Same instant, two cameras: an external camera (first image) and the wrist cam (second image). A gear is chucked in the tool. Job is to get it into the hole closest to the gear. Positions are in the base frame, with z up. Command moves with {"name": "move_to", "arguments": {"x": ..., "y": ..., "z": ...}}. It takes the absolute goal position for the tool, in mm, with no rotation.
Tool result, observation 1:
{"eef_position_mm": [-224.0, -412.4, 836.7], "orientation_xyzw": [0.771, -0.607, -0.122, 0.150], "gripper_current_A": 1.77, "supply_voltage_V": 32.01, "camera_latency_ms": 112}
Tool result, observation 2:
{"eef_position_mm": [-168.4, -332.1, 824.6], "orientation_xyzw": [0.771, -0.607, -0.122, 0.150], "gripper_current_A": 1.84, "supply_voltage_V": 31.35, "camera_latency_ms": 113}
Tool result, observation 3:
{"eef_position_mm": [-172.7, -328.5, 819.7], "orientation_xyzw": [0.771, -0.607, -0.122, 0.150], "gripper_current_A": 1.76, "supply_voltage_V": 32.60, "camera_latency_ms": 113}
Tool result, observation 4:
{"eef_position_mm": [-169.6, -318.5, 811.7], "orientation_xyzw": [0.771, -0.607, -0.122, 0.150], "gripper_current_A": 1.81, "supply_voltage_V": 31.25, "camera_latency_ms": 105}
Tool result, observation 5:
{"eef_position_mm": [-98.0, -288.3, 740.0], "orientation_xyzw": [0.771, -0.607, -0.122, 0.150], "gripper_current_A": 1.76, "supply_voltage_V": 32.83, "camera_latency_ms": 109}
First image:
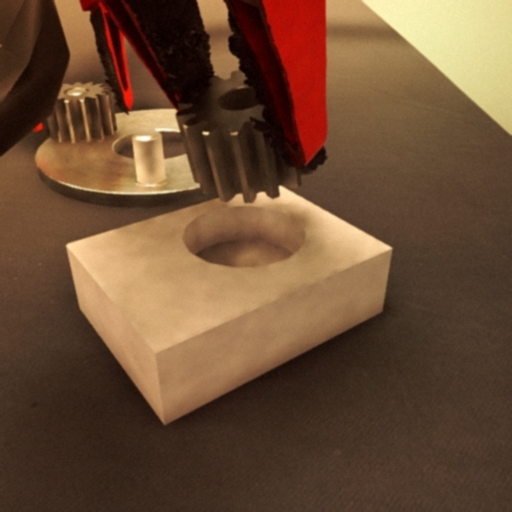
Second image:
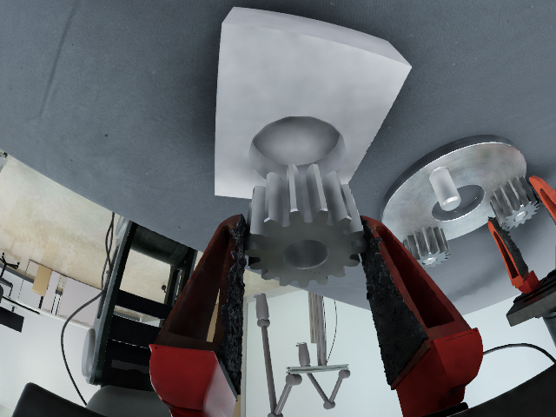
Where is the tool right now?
[-98.0, -288.3, 740.0]

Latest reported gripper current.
1.76 A

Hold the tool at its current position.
{"name": "move_to", "arguments": {"x": -98.0, "y": -288.3, "z": 740.0}}
